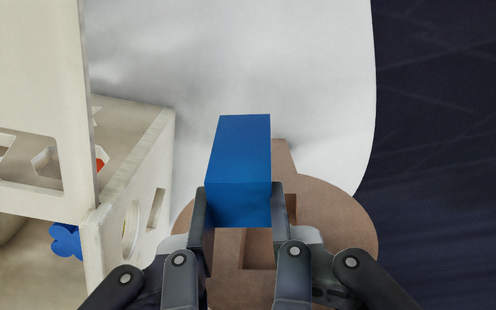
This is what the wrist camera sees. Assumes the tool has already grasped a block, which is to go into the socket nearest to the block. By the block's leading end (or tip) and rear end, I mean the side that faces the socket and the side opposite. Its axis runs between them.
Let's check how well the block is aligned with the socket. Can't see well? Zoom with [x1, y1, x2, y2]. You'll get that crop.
[100, 50, 350, 300]
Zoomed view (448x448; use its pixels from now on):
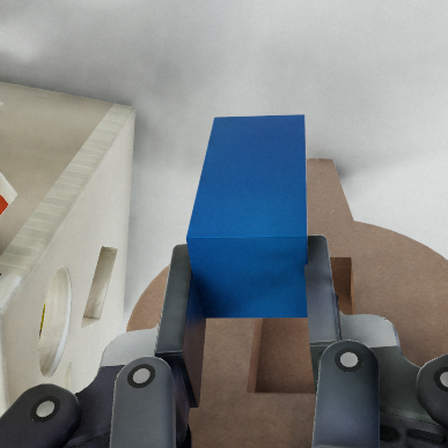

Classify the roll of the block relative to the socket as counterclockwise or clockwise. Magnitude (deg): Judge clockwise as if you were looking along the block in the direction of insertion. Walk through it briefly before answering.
Across its leading end, its midline runs from (213, 245) to (307, 244)
Matched to the socket, that would run from (213, 245) to (307, 245)
So it's rolled about 1° counterclockwise
Answer: counterclockwise, 1°

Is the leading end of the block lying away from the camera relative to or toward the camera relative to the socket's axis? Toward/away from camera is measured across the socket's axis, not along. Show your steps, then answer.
Leading end at (260, 245), socket at (305, 316)
Gap along the axis ≈ 28.3 mm
Pushed straight in, it lands at (266, 313)
Its miss has a component of 4.7 px away from the camera
Scale that way ≈ 2.12 px/mm
Offset = 4.7 / 2.12 = 2.2 mm
Answer: away

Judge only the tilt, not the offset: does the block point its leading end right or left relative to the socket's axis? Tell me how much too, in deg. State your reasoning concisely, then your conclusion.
Leading end at (260, 245)
20 mm back along its center line: (255, 193)
If it were straight, that would be at (255, 189)
The difference has a component of 0.4 px right
At about 3.46 px/mm, that's 0.4 / 3.46 = 0.1 mm
Its rear end leans asin(0.1 / 20) = 0° that way
Answer: 0°

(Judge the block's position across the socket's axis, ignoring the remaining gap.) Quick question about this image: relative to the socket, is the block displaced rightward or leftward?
It's displaced leftward.

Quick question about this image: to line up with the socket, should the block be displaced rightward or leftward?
It should be displaced rightward.

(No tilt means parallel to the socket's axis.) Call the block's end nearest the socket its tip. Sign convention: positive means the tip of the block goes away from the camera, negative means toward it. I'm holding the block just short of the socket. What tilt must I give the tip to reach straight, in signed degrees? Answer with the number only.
-6

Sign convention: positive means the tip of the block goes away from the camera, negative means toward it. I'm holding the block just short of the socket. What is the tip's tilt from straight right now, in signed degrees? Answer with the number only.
6

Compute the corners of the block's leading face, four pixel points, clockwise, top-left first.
(223, 189), (306, 187), (309, 318), (200, 319)

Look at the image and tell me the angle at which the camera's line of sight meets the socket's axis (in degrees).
47°

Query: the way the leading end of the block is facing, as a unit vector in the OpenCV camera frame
[0.06, 0.80, 0.59]

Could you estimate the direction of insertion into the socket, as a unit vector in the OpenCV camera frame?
[0.07, 0.86, 0.51]
